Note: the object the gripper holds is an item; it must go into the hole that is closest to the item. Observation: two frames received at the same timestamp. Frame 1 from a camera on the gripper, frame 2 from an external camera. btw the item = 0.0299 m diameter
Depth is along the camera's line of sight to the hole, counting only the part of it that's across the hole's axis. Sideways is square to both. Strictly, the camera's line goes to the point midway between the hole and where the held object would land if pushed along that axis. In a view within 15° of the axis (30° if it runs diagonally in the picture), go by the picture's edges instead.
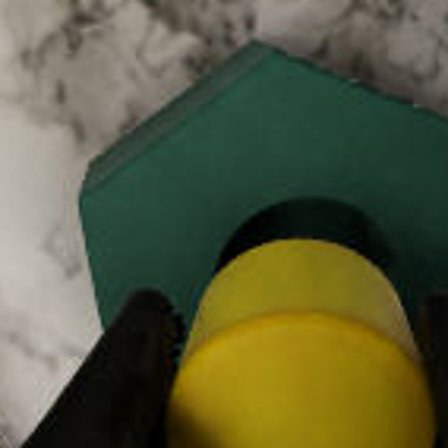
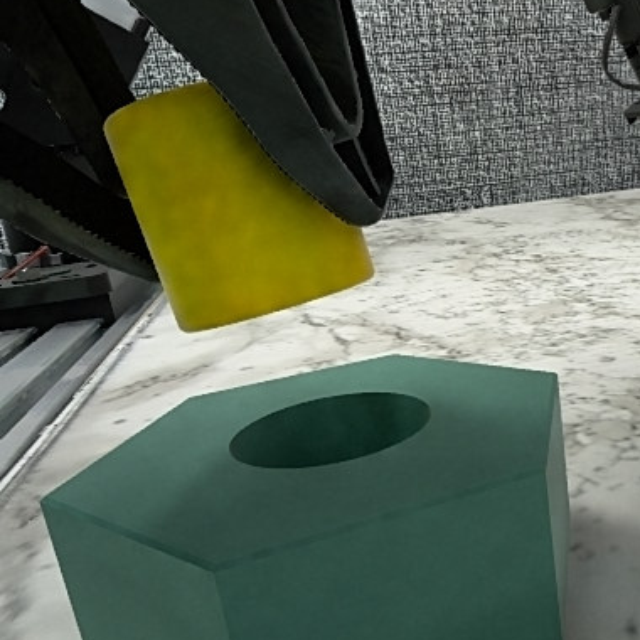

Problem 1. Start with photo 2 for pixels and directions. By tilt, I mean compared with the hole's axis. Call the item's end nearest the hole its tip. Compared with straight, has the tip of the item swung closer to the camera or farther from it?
closer
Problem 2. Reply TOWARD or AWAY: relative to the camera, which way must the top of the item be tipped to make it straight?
TOWARD
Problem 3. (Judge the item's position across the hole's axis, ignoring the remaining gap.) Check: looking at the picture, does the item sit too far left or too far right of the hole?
Too far left
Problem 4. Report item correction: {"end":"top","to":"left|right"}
{"end":"top","to":"right"}
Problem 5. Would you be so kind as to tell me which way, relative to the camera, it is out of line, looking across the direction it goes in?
Away from the camera
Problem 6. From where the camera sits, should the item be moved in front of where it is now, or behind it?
in front
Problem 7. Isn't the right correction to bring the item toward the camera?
Yes
